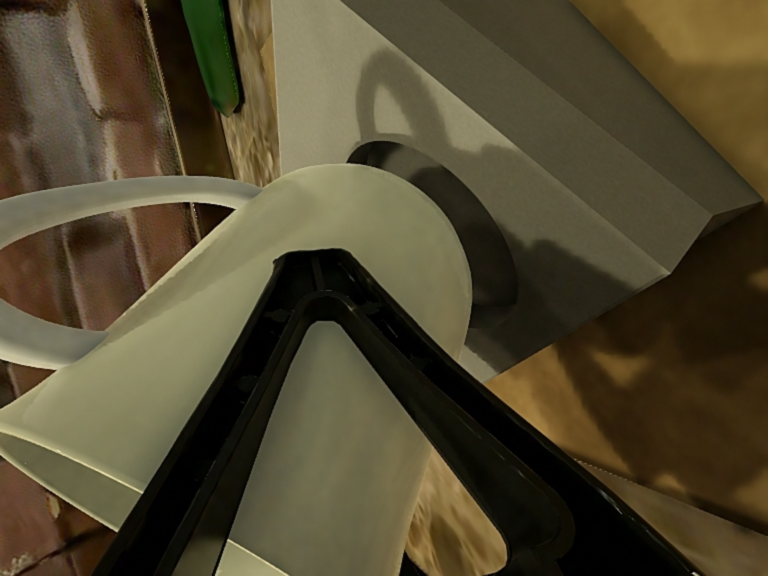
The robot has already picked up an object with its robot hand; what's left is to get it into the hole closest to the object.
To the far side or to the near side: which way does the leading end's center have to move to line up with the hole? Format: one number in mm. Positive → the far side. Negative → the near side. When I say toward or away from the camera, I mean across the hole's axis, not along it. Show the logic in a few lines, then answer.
Leading end at x=370, y=249, hole at x=421, y=243
Gap along the axis ≈ 14.5 mm
Pushed straight in, it lands at x=399, y=225
Its miss has a component of 4.5 px to the far side
Scale that way ≈ 1.47 px/mm
Offset = 4.5 / 1.47 = 3.1 mm
Answer: -3.1

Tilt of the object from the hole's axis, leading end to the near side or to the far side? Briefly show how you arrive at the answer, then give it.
If it were straight, the object would be seen about 65° from end-on
It's seen about 47° from end-on
Its tail end leans 65 - 47 = 18° to the near side, so its leading end points to the far side
Answer: Far side

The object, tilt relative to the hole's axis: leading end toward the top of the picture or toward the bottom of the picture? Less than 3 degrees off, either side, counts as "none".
Up

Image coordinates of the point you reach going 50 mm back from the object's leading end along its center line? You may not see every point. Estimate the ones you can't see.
x=297, y=367

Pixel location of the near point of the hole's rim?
x=478, y=199

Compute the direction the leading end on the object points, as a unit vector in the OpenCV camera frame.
[0.37, -0.68, 0.64]

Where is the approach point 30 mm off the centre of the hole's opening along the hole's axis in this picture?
x=359, y=298

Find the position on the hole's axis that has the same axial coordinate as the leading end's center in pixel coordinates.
x=392, y=269

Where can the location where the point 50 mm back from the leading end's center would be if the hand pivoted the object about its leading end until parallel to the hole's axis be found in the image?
x=251, y=349
